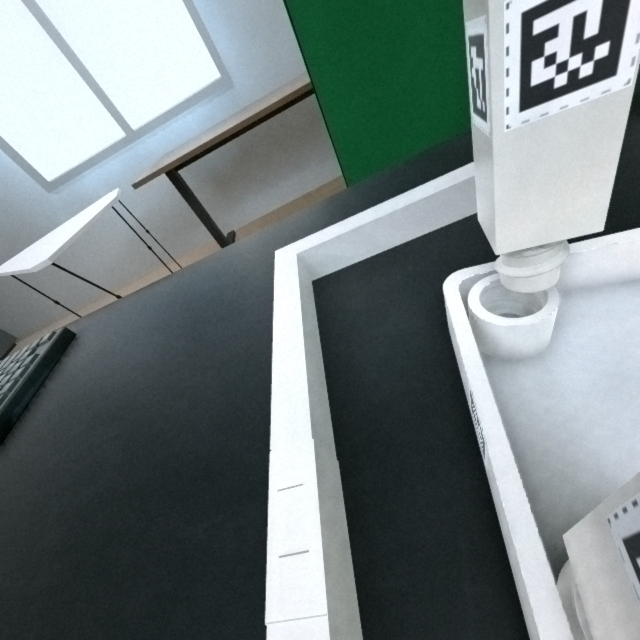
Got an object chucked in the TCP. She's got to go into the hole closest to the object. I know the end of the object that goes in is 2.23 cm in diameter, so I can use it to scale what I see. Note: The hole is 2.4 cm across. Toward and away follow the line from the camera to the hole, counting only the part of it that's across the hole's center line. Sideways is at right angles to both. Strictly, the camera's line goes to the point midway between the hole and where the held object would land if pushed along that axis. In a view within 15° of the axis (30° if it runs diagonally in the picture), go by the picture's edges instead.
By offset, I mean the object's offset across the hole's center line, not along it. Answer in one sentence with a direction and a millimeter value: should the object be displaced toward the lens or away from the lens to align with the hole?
It should be displaced 8.6 mm toward the lens.
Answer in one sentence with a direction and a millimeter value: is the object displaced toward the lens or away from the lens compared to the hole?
It is displaced 8.6 mm away from the lens.
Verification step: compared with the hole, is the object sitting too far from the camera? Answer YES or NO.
YES
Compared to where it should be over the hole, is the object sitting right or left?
right
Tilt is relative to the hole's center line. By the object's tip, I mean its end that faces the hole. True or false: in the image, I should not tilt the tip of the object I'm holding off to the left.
False
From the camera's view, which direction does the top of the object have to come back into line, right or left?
Right
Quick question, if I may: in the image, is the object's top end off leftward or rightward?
It is off 3° leftward.
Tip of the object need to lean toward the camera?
No
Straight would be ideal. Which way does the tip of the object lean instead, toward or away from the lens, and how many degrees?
Toward the lens, 5°
